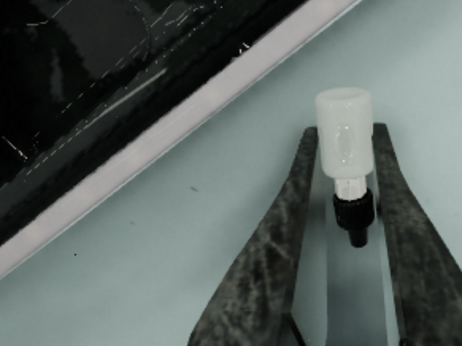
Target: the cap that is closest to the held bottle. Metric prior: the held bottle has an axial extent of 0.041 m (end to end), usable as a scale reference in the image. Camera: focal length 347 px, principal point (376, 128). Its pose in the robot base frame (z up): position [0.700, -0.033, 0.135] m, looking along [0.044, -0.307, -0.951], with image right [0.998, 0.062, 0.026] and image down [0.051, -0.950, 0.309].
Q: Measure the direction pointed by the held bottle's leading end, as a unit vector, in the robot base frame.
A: [0.11, -0.99, -0.06]
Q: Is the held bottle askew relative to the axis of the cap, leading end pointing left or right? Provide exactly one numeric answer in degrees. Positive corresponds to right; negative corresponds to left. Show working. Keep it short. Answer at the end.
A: Leading end at (351, 192)
30 mm back along its center line: (345, 122)
If it were straight, that would be at (340, 120)
The difference has a component of 4.0 px right
At about 2.7 px/mm, that's 4.0 / 2.7 = 1.5 mm
Its tail end leans asin(1.5 / 30) = 3° that way, so its leading end points left
So: -3
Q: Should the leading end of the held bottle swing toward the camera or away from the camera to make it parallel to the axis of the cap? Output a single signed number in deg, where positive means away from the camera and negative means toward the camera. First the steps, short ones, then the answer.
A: If it were straight, the held bottle would be seen about 62° from end-on
It's seen about 58° from end-on
Its tail end leans 62 - 58 = 4° toward the camera, so its leading end points away from the camera
So: -4
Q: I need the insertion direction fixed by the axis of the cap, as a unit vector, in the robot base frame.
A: [0.17, -0.99, 0.00]
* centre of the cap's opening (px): (352, 194)
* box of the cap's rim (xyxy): [335, 186, 369, 203]
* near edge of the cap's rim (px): (353, 202)
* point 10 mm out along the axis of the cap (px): (349, 171)
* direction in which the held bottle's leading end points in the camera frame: [0.05, 0.93, 0.37]
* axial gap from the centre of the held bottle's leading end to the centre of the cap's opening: 1.0 mm
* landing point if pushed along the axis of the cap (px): (351, 194)
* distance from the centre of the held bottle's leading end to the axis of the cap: 0.4 mm
